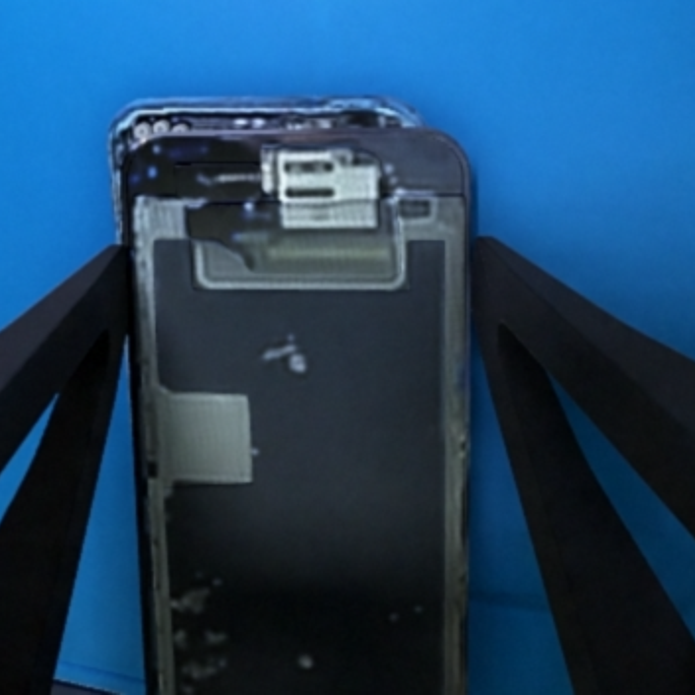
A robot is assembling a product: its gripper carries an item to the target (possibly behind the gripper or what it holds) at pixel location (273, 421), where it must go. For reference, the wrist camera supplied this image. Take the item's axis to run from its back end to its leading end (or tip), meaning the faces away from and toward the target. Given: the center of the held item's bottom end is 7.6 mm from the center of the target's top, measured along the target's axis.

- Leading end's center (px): (298, 468)
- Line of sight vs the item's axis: 40.4°
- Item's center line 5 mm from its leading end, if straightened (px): (294, 489)
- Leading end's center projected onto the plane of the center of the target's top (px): (303, 440)
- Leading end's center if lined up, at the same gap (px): (266, 448)
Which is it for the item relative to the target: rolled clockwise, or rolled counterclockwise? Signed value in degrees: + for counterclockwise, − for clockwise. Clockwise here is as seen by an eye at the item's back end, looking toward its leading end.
-1.1
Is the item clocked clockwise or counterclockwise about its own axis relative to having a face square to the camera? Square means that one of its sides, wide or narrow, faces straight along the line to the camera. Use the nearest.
Counterclockwise
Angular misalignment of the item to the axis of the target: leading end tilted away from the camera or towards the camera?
Away
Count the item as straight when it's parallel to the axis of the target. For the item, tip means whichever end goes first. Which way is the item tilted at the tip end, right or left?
Left
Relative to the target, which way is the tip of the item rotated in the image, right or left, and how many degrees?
Left, 7.7 degrees
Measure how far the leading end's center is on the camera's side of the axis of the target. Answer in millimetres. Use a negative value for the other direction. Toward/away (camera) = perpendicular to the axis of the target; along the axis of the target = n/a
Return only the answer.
-2.0
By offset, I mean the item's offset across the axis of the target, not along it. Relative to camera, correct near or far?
Near
